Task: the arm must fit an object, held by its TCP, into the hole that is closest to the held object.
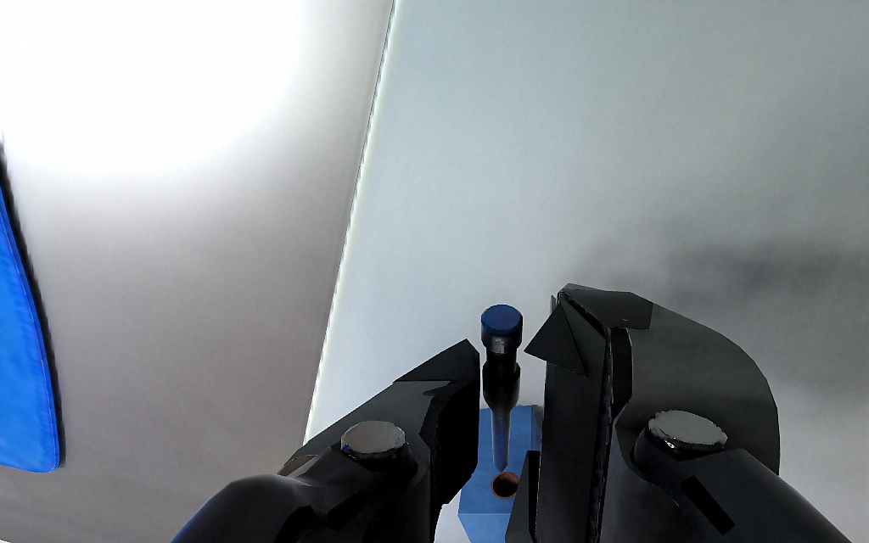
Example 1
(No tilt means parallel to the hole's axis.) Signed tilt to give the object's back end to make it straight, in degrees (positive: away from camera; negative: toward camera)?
+9°
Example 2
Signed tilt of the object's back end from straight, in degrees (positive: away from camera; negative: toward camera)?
-9°
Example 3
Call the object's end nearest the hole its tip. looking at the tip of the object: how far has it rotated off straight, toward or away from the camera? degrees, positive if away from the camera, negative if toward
+9°
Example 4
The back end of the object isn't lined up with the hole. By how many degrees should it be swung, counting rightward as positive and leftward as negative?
-11°
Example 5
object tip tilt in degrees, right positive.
-11
